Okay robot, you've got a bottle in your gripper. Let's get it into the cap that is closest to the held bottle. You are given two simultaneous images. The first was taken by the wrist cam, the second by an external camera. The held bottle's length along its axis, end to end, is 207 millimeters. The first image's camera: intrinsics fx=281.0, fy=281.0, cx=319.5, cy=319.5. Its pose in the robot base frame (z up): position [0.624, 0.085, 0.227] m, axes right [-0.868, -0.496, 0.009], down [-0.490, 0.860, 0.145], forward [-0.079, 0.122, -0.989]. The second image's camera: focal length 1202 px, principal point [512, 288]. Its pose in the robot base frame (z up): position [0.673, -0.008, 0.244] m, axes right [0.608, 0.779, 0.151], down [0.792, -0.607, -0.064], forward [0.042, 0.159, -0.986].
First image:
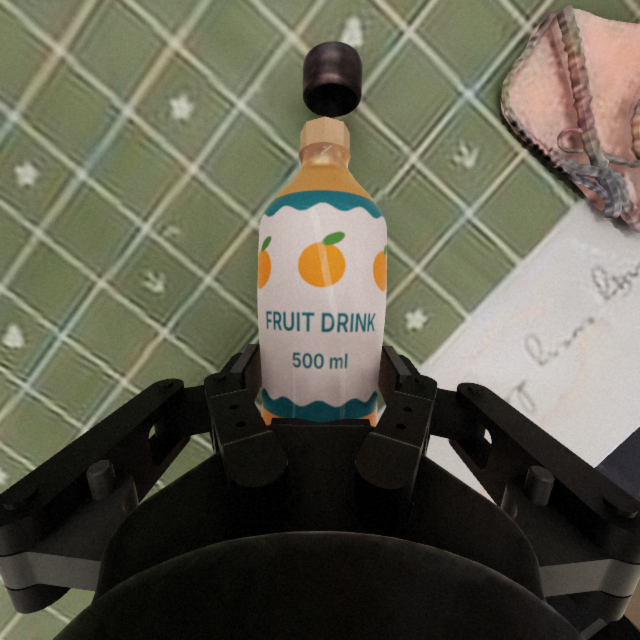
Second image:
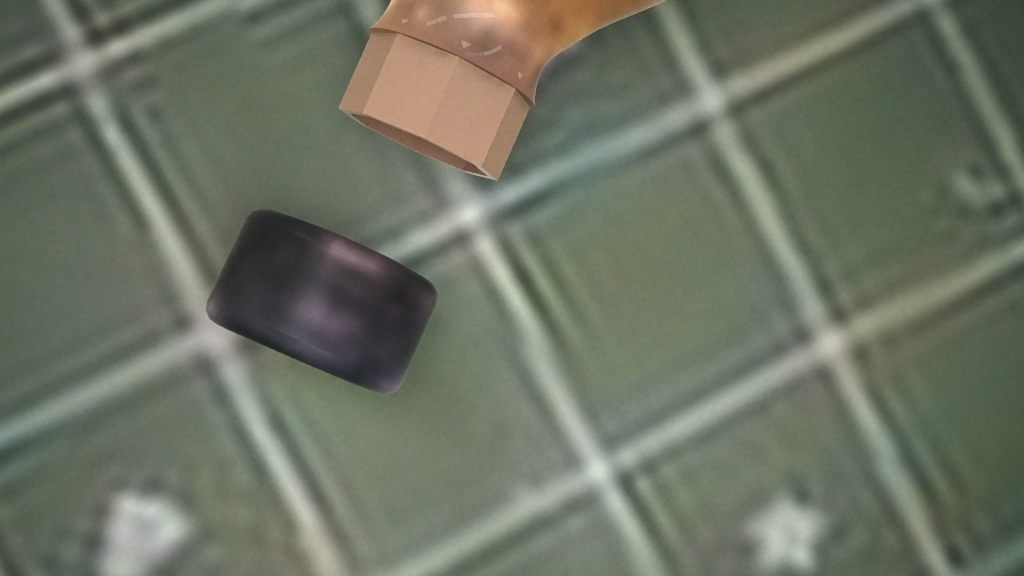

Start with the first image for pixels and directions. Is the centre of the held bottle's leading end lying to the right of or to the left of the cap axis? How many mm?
left, 3 mm
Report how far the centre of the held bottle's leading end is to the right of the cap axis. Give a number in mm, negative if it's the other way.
-3
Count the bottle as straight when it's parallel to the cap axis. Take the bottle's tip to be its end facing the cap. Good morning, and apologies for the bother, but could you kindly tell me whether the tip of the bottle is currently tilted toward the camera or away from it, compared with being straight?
Away
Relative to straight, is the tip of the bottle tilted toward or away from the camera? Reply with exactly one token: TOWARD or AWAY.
AWAY
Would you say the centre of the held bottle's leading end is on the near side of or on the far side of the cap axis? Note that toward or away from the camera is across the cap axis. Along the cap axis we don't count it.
near side
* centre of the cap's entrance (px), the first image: [332, 101]
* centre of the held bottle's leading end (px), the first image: [325, 133]
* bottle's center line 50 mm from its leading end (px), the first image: [322, 234]
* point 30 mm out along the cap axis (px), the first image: [330, 164]
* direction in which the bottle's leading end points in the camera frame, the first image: [0.02, -1.00, -0.04]
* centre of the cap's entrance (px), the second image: [347, 248]
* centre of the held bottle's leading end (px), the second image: [418, 145]
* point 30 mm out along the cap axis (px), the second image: [430, 63]
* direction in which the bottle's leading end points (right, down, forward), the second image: [-0.41, 0.91, -0.02]
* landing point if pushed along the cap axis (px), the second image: [369, 255]
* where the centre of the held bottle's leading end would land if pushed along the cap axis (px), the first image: [325, 95]
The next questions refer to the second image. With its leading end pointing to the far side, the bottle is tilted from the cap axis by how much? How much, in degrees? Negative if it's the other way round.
5
